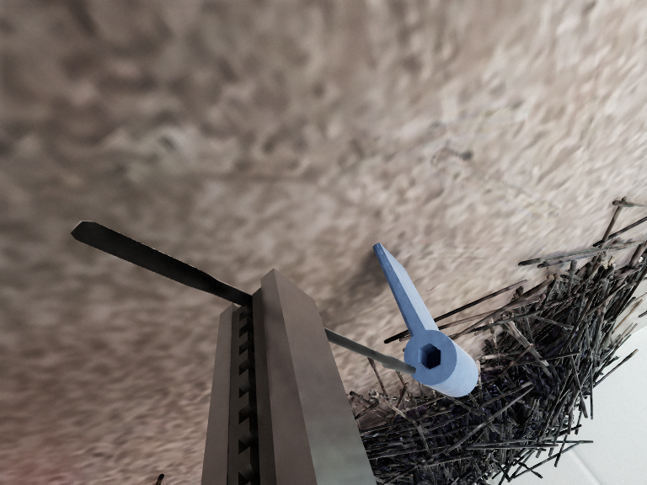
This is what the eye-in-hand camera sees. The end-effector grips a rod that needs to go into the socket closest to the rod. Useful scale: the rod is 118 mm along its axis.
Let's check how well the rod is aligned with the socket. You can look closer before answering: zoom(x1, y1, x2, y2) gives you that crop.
zoom(370, 310, 490, 430)
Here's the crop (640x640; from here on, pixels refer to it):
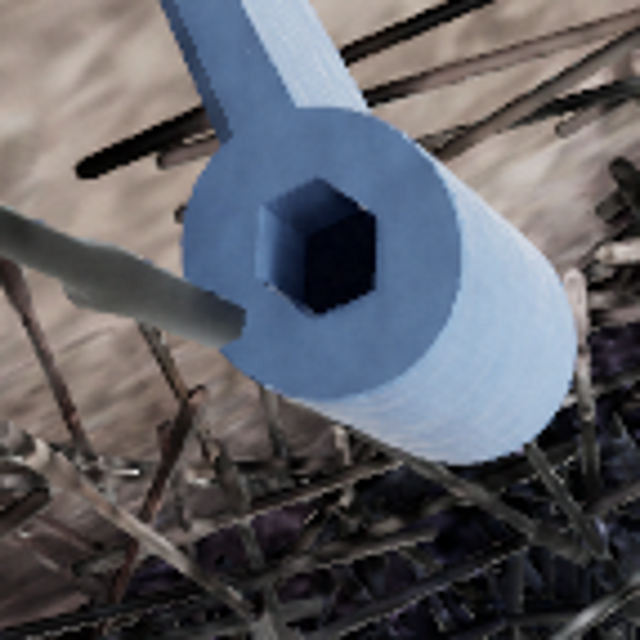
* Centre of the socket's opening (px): (315, 246)
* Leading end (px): (228, 326)
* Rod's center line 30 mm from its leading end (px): (40, 245)
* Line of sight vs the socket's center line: 21°
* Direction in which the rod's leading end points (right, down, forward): [0.55, 0.42, 0.72]
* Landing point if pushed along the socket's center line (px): (239, 332)
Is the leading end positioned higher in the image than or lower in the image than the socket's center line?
Lower
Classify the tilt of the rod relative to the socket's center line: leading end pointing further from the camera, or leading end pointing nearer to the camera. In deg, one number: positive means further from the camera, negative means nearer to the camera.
1
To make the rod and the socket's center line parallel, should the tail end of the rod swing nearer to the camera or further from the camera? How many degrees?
Further, 1°
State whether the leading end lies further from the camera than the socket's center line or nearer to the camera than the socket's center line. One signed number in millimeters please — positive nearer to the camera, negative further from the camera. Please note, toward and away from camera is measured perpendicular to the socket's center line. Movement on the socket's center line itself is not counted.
-2.2
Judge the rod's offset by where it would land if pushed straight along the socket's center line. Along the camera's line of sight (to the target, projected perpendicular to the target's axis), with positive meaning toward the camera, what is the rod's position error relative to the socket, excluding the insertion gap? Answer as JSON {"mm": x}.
{"mm": -2.2}
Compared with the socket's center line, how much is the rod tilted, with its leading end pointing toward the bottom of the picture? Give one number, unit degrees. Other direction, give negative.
-1
